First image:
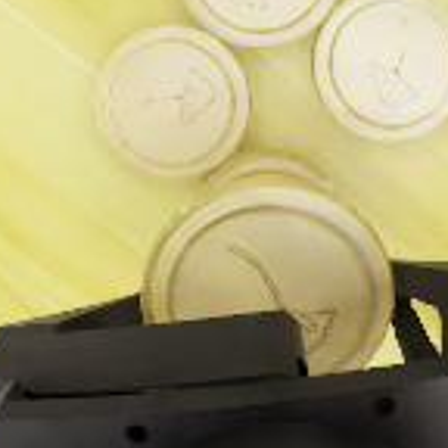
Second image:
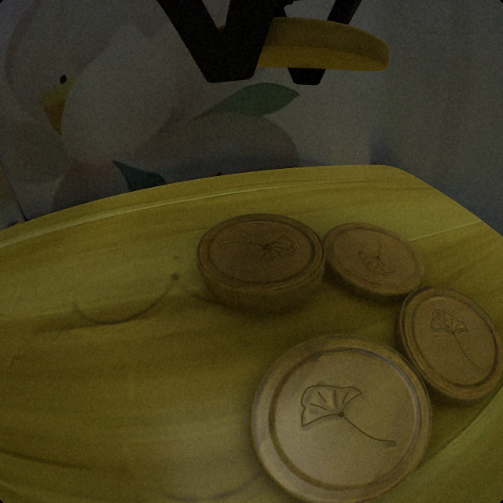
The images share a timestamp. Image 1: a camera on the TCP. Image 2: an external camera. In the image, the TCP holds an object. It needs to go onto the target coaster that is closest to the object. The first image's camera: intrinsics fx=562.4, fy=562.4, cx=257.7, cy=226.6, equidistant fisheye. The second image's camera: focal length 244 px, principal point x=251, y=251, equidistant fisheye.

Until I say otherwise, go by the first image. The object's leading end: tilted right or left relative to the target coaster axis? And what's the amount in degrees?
left, 0.7°
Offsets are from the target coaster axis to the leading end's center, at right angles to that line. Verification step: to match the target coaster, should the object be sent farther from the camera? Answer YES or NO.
YES
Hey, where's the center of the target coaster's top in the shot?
x=268, y=233
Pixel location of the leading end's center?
x=267, y=294
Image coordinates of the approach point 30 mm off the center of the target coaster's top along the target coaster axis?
x=268, y=256
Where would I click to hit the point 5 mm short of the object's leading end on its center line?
x=268, y=301
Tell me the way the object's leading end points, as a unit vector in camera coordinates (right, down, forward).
[0.00, -0.34, 0.94]
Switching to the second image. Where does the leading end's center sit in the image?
x=290, y=60
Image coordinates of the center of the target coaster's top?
x=260, y=244
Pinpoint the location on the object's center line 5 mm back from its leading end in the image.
x=290, y=49
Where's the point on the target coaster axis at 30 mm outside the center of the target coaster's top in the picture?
x=260, y=199
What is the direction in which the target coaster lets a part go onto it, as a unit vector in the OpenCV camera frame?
[0.02, 0.79, 0.62]
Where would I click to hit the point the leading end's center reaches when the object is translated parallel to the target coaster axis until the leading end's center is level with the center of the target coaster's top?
x=283, y=252
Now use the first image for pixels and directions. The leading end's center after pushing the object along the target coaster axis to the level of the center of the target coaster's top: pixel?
x=267, y=203
